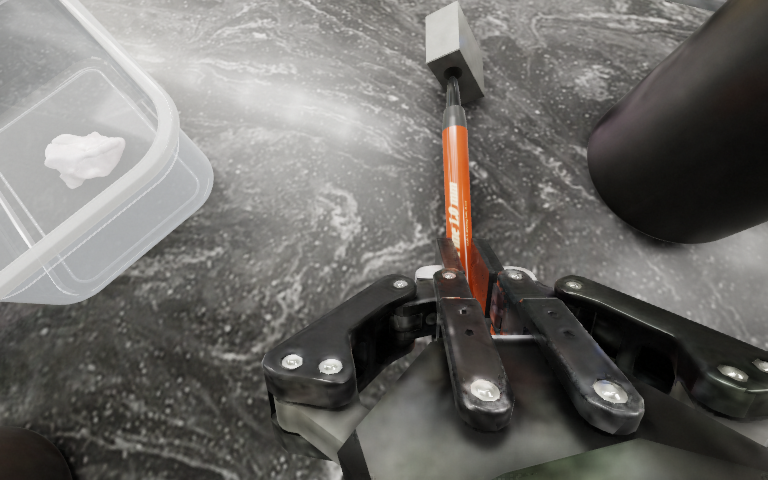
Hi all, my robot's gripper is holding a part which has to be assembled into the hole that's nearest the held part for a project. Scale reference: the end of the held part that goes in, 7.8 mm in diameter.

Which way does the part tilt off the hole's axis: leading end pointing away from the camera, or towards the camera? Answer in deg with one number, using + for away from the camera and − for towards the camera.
0

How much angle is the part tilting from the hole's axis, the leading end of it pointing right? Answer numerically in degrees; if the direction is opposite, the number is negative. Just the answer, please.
0
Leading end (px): (452,77)
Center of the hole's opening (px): (452,73)
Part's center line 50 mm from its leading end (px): (455,154)
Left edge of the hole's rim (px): (443,74)
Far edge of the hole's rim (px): (453,80)
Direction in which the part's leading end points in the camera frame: [0.02, -0.96, 0.27]
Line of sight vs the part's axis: 50°
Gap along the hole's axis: 1.9 mm
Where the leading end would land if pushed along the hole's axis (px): (452,74)
